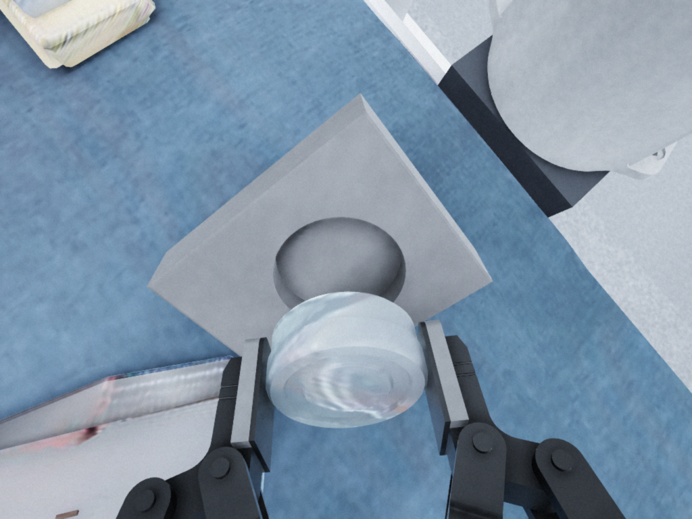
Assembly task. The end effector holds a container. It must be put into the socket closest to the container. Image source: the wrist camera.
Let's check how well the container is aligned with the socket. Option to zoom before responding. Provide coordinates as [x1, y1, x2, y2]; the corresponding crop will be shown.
[160, 140, 450, 430]
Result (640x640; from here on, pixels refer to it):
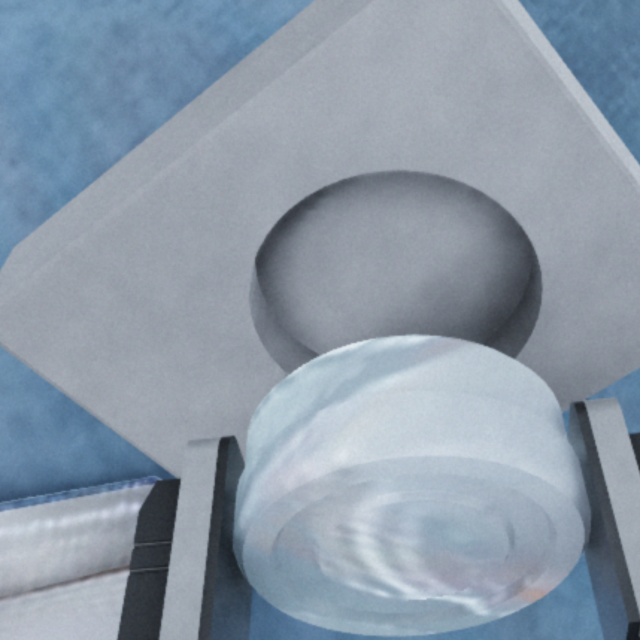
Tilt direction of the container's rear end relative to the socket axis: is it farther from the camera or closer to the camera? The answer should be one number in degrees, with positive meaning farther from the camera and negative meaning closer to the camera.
10.1
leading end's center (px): (405, 434)
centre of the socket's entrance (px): (396, 300)
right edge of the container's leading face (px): (558, 423)
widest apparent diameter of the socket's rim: 294 px
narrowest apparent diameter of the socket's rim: 239 px
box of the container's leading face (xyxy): [249, 329, 558, 519]
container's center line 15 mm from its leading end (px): (411, 515)
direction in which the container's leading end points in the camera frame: [-0.07, -0.68, 0.73]
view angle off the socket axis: 35.4 degrees
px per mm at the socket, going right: 5.1
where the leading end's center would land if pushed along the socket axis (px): (398, 302)
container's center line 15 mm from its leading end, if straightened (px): (409, 504)
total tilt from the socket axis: 10.1 degrees
